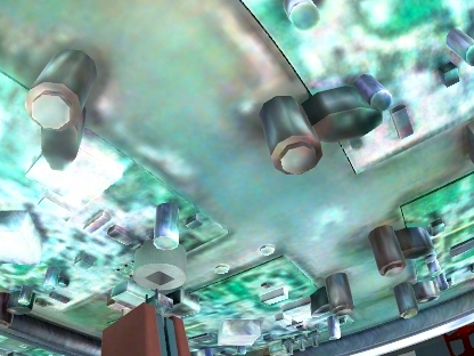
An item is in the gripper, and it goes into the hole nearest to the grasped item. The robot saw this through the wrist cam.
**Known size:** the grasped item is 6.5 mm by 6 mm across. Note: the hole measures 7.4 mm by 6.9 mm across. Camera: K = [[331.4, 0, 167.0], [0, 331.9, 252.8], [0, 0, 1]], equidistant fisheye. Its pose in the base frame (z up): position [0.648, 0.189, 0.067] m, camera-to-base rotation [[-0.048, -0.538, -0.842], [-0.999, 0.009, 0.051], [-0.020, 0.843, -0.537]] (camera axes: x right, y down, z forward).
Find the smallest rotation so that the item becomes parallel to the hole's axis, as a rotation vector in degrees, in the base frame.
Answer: [-2, -5, 0]
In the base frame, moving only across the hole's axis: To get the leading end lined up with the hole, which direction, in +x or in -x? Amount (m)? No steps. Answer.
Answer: +x, 0.0001 m
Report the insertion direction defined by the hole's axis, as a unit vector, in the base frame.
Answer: [0.00, 0.00, -1.00]
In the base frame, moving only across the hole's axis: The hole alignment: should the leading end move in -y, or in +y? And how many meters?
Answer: 0.0000 m
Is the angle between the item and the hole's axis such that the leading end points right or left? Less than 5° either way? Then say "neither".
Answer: neither
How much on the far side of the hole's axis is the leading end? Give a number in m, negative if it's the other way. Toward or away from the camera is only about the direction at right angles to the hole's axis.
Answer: 0.0001
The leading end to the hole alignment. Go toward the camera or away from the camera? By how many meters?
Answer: Toward, 0.0001 m
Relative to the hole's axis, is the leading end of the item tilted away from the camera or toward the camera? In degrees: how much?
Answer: Away, 4.8°
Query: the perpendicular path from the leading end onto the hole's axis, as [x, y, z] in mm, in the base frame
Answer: [0.1, 0.0, 0.0]
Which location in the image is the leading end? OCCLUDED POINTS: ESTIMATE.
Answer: [158, 295]
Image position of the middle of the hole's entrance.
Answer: [159, 278]
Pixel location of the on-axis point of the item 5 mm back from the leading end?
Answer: [158, 309]
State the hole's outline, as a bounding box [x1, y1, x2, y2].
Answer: [143, 270, 175, 285]
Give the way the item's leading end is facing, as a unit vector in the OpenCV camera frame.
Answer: [-0.02, -0.80, 0.61]
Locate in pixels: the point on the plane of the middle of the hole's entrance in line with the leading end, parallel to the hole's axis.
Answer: [159, 278]
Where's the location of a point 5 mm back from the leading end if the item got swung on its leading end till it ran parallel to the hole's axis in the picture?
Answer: [158, 310]
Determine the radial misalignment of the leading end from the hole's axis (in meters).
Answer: 0.0001 m
